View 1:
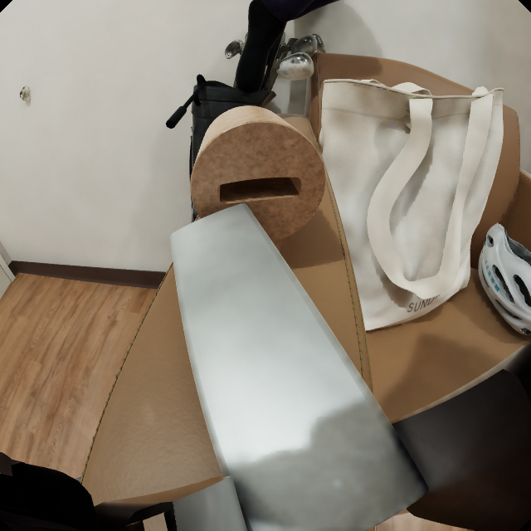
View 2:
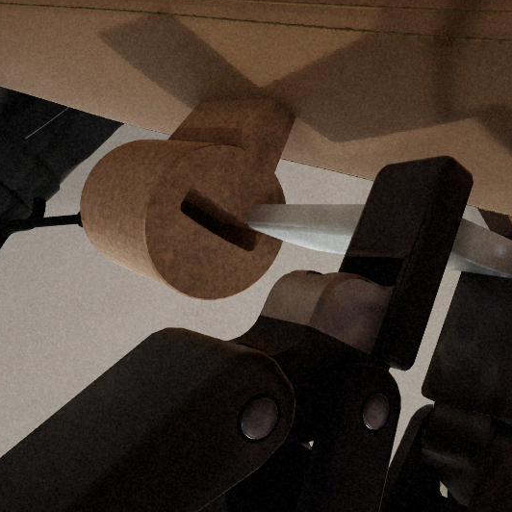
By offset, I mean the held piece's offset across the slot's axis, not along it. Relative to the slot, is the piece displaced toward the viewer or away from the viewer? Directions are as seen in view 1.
Away from the viewer

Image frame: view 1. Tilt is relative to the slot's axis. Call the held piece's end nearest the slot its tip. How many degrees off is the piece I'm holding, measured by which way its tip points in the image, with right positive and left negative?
-13°

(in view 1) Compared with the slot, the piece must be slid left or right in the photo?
Right

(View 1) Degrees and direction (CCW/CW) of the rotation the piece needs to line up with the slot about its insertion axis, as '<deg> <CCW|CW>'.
10 CW

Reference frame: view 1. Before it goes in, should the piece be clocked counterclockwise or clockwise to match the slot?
clockwise

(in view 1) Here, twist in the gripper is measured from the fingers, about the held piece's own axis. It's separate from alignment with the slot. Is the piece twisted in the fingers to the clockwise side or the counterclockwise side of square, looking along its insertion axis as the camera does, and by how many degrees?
the counterclockwise side, 10 degrees
